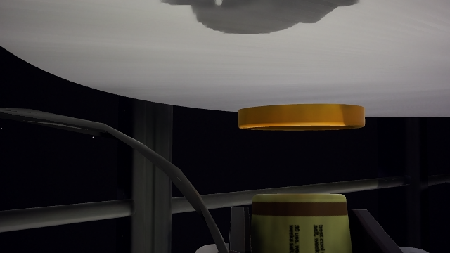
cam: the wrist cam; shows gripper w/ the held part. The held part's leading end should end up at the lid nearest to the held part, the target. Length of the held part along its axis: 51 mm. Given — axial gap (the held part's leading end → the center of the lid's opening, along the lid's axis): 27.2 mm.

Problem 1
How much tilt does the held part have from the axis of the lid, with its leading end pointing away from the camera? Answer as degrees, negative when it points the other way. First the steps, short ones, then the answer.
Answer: Leading end at (298, 194)
20 mm back along its center line: (300, 244)
If it were straight, that would be at (298, 243)
The difference has a component of 1.5 px nearer to the camera
At about 0.6 px/mm, that's 1.5 / 0.6 = 2.5 mm
Its tail end leans asin(2.5 / 20) = 7° that way, so its leading end points further from the camera
Final answer: +7
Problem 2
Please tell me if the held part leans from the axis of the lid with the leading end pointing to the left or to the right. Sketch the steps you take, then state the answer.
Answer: Leading end at (298, 194)
20 mm back along its center line: (300, 244)
If it were straight, that would be at (298, 243)
The difference has a component of 1.6 px to the right
At about 2.51 px/mm, that's 1.6 / 2.51 = 0.6 mm
Its tail end leans asin(0.6 / 20) = 2° that way, so its leading end points to the left
Final answer: left
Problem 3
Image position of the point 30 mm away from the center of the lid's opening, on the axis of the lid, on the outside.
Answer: (300, 201)
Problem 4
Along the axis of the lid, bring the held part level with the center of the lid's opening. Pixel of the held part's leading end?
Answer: (297, 128)
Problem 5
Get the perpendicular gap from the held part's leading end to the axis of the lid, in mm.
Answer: 2.2
